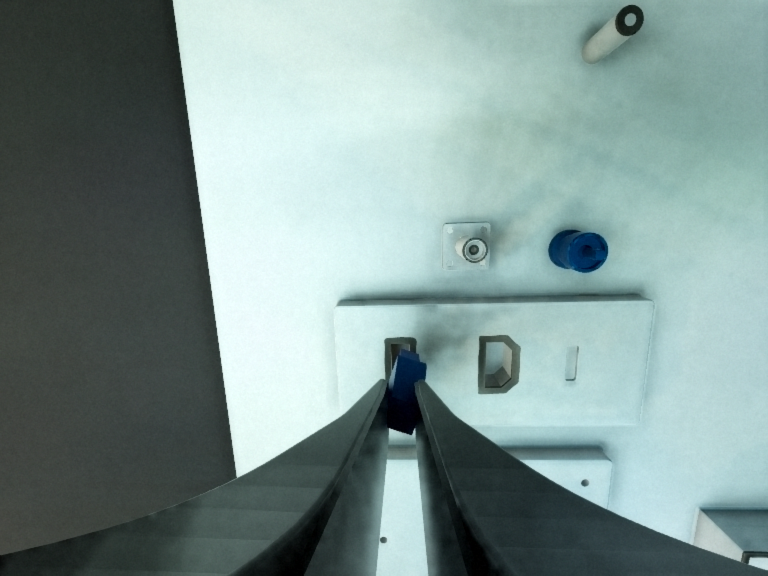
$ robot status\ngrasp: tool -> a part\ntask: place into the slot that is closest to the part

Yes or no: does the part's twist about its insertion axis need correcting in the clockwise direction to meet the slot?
No
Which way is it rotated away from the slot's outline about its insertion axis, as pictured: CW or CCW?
CW
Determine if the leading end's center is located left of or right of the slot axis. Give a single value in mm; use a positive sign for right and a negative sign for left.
0.5
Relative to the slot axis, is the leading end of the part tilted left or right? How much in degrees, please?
1° right
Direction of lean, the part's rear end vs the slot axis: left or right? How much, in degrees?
1° left
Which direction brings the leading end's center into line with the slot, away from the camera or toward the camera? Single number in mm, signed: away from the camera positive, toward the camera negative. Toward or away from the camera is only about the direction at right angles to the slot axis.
1.9
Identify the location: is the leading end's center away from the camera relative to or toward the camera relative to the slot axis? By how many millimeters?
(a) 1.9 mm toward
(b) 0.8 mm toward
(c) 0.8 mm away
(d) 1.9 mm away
a
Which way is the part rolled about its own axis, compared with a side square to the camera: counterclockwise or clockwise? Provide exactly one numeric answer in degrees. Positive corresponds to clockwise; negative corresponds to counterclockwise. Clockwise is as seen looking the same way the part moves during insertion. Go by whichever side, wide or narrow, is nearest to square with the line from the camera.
17
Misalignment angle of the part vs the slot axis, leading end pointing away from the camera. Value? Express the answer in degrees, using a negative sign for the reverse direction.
-1
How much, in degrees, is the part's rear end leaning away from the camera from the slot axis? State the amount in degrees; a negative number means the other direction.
1
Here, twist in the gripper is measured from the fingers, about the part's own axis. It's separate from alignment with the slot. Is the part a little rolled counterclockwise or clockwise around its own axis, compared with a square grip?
Clockwise
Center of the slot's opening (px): (400, 367)
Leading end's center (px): (402, 374)
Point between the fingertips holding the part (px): (400, 388)
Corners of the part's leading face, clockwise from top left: (401, 348), (419, 353), (403, 399), (385, 393)
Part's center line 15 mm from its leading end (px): (401, 396)
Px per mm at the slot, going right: 2.6
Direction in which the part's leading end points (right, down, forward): [0.06, -0.22, 0.97]
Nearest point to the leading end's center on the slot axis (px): (400, 379)
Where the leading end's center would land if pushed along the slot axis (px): (401, 363)
